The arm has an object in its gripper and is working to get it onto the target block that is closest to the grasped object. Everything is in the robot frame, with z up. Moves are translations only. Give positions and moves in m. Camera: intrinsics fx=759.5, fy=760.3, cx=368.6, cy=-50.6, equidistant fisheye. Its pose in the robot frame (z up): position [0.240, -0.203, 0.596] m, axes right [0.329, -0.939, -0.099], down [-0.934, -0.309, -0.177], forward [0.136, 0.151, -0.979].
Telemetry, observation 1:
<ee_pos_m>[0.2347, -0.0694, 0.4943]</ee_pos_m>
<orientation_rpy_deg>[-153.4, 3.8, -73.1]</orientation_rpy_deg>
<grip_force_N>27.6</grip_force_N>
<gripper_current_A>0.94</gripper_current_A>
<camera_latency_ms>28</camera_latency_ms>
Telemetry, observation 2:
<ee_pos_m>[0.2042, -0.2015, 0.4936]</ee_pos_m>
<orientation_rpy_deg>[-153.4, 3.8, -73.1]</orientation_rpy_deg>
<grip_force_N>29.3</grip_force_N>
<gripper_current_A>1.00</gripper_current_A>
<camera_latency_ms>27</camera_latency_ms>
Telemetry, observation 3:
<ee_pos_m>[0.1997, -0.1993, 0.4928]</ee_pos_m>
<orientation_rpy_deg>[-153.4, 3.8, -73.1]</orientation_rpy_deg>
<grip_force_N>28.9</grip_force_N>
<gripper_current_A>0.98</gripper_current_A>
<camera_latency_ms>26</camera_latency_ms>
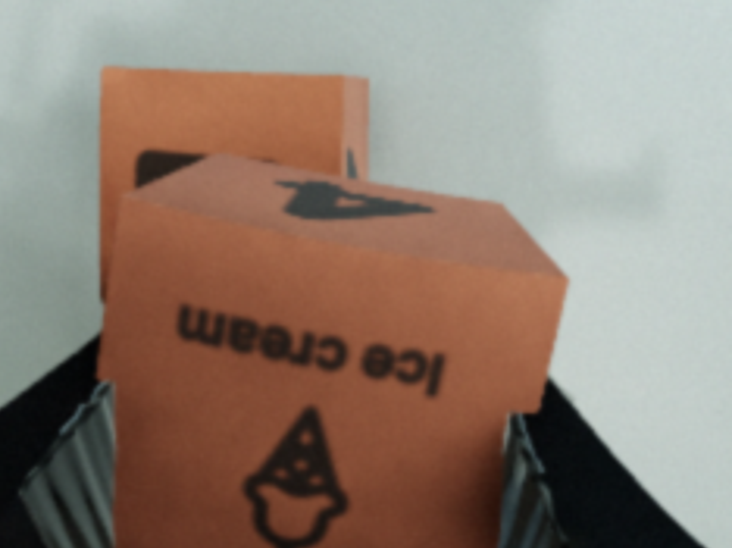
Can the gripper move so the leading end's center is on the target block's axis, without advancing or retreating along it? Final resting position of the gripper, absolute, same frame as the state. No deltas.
[0.2085, -0.1696, 0.4928]

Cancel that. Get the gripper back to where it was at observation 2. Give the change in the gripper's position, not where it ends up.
[0.0045, -0.0022, 0.0008]

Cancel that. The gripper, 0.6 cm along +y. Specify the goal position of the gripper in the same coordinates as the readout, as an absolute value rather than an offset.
[0.1997, -0.1933, 0.4928]
